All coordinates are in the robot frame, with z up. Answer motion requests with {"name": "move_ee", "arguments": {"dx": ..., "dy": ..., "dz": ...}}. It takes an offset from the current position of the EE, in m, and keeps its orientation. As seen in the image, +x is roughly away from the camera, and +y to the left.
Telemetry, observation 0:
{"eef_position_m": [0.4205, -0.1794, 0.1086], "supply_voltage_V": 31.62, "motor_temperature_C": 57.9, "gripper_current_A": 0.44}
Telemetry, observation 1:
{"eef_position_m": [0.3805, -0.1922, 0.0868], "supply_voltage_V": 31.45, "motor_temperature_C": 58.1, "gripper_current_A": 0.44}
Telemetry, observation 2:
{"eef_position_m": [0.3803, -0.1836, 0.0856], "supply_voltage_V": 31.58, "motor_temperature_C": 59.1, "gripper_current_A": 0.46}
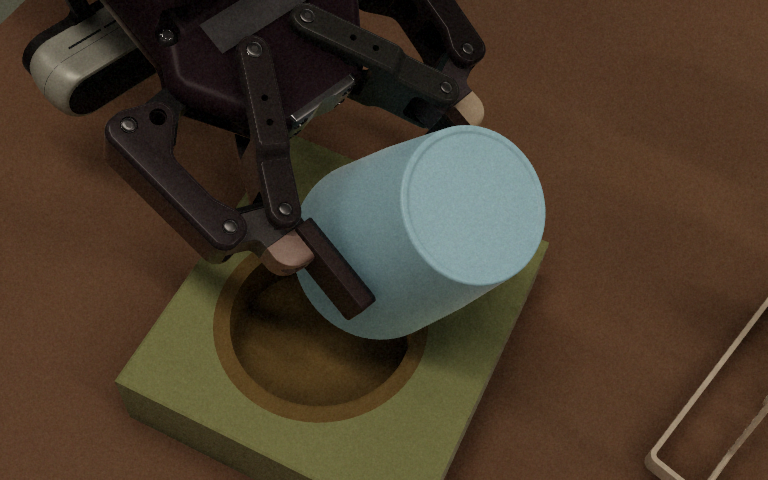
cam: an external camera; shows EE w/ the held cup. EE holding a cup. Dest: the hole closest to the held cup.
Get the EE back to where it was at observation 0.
{"name": "move_ee", "arguments": {"dx": 0.0402, "dy": 0.0042, "dz": 0.0230}}
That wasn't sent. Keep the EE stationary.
{"name": "move_ee", "arguments": {"dx": 0.0000, "dy": 0.0000, "dz": 0.0000}}
